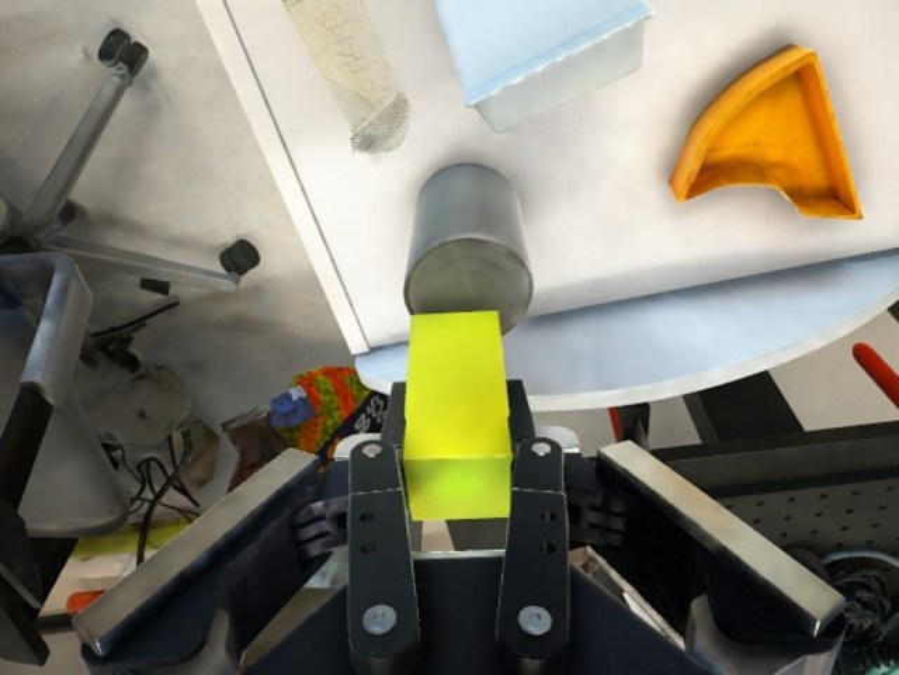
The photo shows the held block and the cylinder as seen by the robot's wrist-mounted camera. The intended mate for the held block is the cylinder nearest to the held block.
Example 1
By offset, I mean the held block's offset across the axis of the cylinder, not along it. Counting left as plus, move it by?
-4.0 mm

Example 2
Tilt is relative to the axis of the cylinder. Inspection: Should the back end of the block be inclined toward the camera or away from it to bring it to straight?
The back end should be inclined 3° toward the camera.

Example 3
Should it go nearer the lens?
Yes
